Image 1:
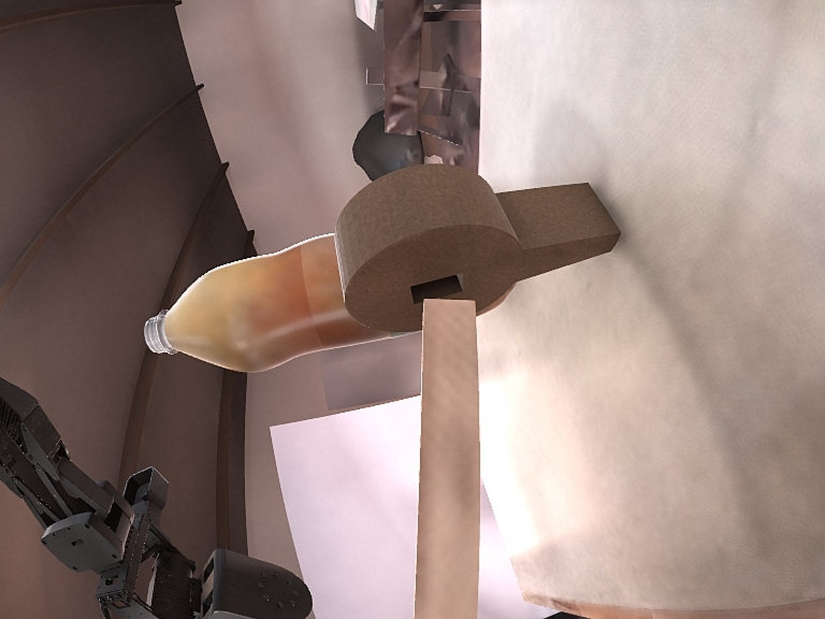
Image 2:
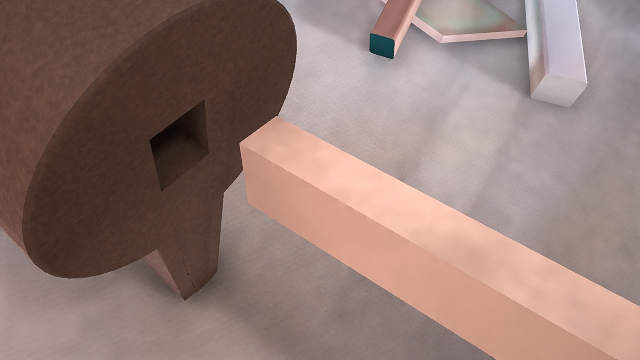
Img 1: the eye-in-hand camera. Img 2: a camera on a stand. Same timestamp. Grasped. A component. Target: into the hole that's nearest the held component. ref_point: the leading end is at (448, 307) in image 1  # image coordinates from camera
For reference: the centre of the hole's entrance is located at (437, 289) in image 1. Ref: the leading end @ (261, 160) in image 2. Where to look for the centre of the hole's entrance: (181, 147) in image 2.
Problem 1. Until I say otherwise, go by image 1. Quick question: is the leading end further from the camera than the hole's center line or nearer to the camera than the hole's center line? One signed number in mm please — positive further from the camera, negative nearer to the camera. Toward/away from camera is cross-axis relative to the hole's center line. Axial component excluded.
-11

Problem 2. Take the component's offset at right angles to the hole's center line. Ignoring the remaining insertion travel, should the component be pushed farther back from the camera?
Yes.

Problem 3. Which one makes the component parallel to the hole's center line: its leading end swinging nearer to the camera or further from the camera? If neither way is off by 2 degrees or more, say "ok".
Nearer

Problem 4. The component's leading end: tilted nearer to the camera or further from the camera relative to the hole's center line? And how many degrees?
Further, 4.1 degrees

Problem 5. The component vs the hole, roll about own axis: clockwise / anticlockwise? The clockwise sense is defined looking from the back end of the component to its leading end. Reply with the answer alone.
Clockwise

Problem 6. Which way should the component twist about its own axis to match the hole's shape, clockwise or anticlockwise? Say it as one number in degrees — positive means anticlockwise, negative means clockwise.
6.8

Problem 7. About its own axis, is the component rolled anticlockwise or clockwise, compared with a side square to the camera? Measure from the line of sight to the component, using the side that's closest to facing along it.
Clockwise

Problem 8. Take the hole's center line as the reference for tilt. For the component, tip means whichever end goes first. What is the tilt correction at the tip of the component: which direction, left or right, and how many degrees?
Left, 14.9°
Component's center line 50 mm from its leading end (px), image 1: (448, 439)
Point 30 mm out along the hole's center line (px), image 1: (457, 352)
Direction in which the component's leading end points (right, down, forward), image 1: [0.03, -0.87, 0.48]
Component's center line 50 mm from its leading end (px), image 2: (446, 267)
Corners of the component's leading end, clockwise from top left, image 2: (239, 143), (276, 115), (281, 175), (248, 203)
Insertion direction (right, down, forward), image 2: [-0.74, -0.61, 0.27]
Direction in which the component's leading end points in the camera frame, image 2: [-0.77, -0.44, 0.46]
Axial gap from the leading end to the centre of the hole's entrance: 15 mm
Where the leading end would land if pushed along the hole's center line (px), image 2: (216, 122)
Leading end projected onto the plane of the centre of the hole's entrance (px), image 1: (437, 275)
